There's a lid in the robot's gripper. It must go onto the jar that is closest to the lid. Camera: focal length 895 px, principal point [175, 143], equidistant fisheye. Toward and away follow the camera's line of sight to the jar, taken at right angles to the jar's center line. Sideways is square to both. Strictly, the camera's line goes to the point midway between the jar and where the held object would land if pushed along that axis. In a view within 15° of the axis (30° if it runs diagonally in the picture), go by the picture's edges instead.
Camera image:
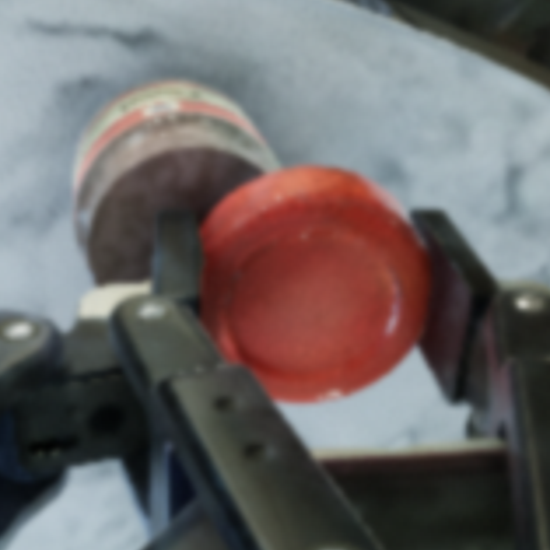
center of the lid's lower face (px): [305, 272]
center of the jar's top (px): [192, 247]
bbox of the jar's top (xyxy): [87, 147, 294, 338]
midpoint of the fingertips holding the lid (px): [297, 250]
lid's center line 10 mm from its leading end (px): [312, 301]
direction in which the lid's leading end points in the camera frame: [0.00, -0.38, 0.92]
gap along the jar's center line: 7.3 mm
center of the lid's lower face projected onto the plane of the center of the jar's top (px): [296, 256]
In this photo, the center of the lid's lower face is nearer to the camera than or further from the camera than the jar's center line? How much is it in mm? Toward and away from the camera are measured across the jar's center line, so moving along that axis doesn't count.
11.0 mm further
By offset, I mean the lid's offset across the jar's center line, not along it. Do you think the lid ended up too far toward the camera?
No
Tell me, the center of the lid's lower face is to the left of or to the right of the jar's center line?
right
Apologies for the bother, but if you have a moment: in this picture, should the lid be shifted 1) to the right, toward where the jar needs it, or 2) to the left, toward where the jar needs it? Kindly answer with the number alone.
2
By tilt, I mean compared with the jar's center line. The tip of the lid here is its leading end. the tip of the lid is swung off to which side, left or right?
right
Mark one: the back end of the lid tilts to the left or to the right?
left
